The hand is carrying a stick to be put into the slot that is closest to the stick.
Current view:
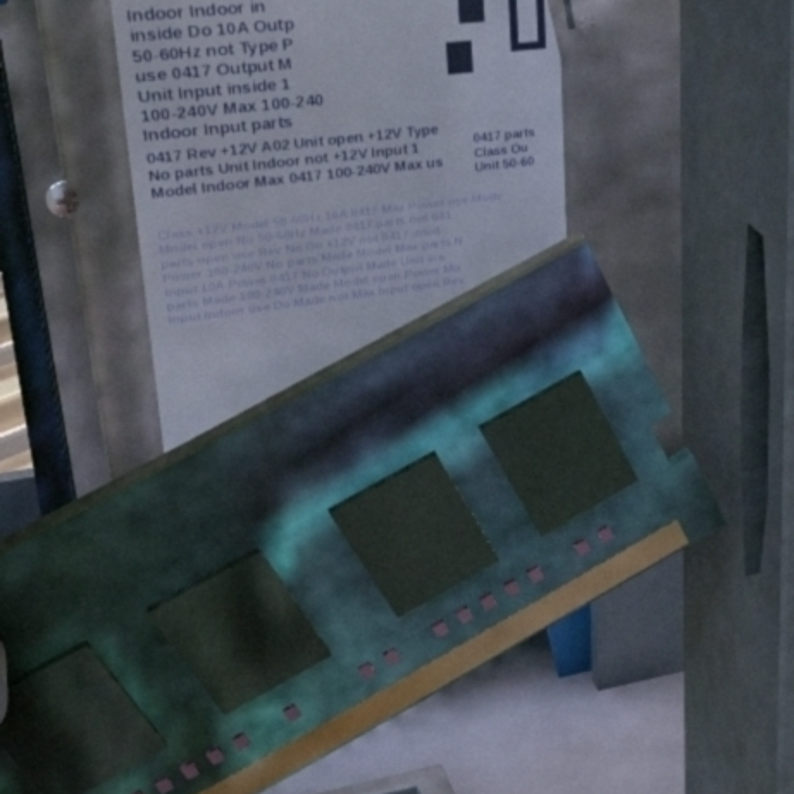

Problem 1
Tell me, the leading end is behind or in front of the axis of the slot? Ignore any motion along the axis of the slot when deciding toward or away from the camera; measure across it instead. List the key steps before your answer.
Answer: Leading end at x=657, y=384, slot at x=754, y=416
Gap along the axis ≈ 7.7 mm
Pushed straight in, it lands at x=743, y=370
Its miss has a component of 3.2 px away from the viewer
Scale that way ≈ 4.03 px/mm
Offset = 3.2 / 4.03 = 0.8 mm
So: behind
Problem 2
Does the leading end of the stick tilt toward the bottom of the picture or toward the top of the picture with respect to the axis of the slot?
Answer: up
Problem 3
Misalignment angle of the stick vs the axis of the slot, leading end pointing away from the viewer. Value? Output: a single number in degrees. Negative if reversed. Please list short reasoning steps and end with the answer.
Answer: If it were straight, the stick would be seen about 73° from end-on
It's seen about 85° from end-on
Its back end leans 85 - 73 = 12° away from the viewer, so its leading end points toward the viewer
So: -12
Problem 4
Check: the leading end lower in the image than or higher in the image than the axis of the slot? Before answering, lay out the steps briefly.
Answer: Leading end at x=657, y=384, slot at x=754, y=416
Gap along the axis ≈ 7.7 mm
Pushed straight in, it lands at x=743, y=370
Its miss has a component of 46.8 px toward the top of the picture
Scale that way ≈ 11.82 px/mm
Offset = 46.8 / 11.82 = 4.0 mm
So: higher
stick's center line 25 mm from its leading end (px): x=383, y=535
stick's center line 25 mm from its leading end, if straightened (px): x=350, y=433
